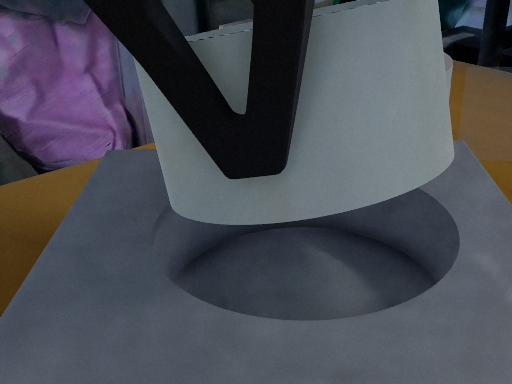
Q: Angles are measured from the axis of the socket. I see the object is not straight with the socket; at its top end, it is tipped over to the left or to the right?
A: It is tipped to the left.
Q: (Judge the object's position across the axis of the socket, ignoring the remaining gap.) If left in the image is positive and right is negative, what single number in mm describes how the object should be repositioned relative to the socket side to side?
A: +1.8 mm
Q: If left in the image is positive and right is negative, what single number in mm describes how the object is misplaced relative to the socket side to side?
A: -1.8 mm
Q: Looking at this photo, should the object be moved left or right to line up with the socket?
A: It should be moved left.
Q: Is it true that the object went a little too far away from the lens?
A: Yes
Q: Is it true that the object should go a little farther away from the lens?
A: No
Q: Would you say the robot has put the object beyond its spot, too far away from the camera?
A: Yes
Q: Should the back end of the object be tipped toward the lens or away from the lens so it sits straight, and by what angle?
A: Toward the lens, 9.0°
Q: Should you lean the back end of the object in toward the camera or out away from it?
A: toward
